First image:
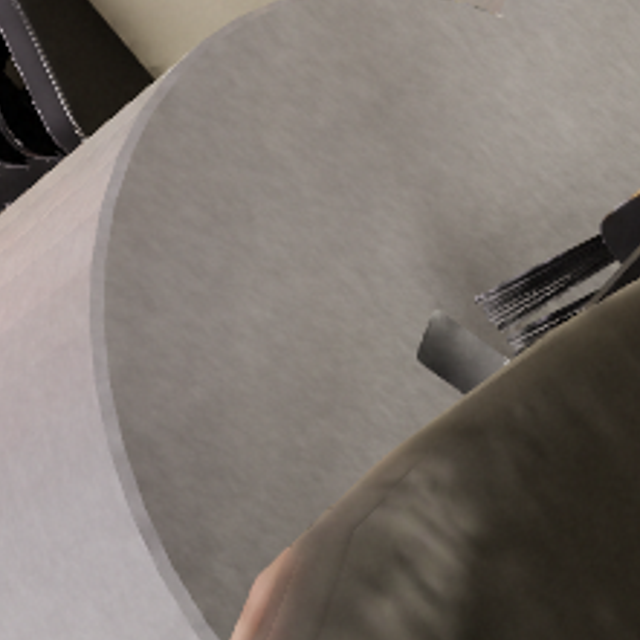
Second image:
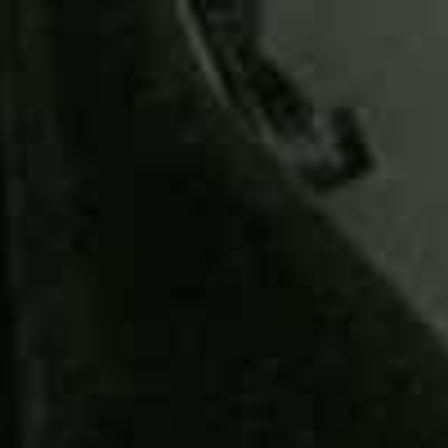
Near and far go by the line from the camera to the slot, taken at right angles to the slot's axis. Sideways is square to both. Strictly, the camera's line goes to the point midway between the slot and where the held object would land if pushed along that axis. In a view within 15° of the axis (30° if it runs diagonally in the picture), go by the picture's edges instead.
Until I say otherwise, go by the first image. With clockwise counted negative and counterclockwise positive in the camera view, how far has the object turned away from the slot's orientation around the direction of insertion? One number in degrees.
-24°
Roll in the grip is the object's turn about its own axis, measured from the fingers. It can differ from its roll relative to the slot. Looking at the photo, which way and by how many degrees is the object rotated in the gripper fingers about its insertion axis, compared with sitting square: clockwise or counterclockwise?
clockwise, 17°
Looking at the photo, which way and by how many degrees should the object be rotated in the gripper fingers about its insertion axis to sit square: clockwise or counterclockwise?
counterclockwise, 17°
